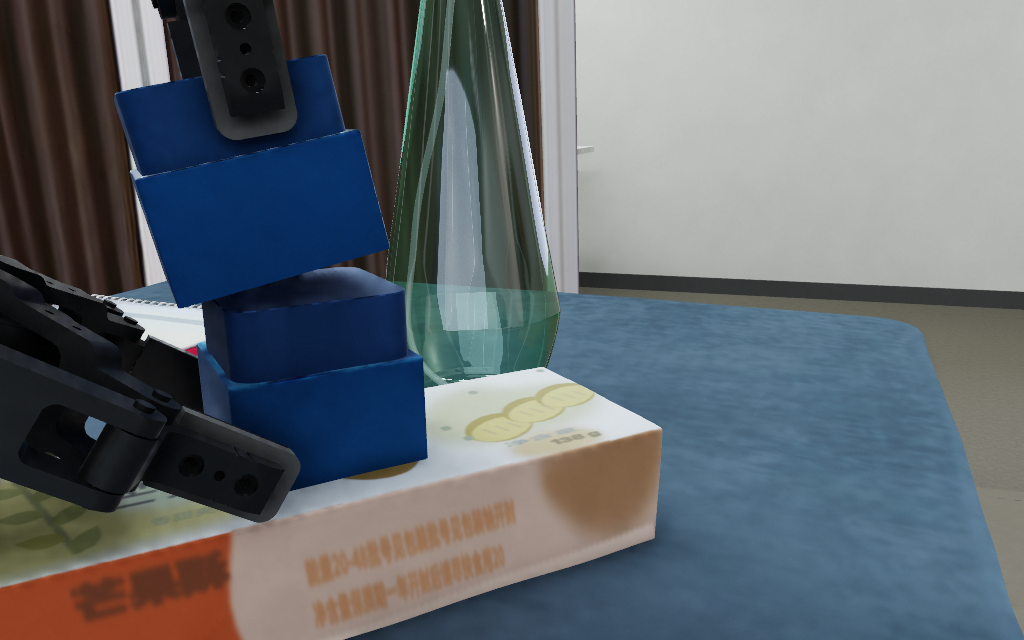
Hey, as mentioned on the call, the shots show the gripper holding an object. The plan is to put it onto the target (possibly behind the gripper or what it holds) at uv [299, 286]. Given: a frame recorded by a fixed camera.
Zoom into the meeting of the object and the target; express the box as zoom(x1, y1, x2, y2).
zoom(110, 20, 530, 440)
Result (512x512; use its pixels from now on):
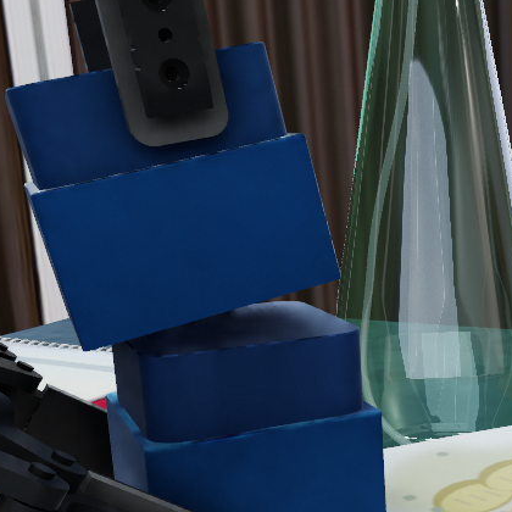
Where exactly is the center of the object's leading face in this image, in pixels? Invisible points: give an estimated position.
[196, 295]
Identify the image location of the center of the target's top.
[231, 324]
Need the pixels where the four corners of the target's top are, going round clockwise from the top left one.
[103, 319], [297, 298], [370, 330], [142, 359]
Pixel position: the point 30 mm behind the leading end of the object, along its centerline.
[164, 186]
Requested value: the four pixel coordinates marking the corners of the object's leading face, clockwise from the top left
[66, 310], [280, 252], [343, 277], [83, 353]
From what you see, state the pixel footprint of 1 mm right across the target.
3.7
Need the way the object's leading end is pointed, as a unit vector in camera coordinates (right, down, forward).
[0.19, 0.93, 0.31]
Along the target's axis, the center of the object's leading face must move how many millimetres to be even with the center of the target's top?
10.0 mm
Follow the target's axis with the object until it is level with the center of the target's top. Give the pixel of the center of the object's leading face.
[200, 331]
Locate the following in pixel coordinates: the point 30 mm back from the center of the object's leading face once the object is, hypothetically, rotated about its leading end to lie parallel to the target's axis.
[186, 183]
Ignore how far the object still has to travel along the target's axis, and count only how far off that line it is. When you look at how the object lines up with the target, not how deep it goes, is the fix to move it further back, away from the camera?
Yes
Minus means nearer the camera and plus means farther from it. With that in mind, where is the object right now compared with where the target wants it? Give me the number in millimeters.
-6.3 mm
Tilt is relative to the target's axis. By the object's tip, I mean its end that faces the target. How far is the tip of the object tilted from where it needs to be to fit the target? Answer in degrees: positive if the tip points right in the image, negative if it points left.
+11°
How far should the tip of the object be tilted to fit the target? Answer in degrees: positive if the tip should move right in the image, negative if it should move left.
-11°
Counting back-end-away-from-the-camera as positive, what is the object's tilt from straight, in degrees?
-2 degrees
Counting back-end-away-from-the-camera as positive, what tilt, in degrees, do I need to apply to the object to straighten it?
2 degrees
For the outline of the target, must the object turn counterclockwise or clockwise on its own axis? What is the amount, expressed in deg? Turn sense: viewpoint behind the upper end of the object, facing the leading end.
counterclockwise, 3 degrees
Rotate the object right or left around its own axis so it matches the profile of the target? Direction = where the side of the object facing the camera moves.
right
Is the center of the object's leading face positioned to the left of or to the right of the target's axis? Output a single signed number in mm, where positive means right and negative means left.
-8.5
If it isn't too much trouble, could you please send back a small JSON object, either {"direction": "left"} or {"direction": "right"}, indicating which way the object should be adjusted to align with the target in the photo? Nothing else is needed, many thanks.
{"direction": "right"}
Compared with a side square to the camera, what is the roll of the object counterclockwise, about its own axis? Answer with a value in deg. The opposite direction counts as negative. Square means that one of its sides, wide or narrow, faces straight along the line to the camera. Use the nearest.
+7
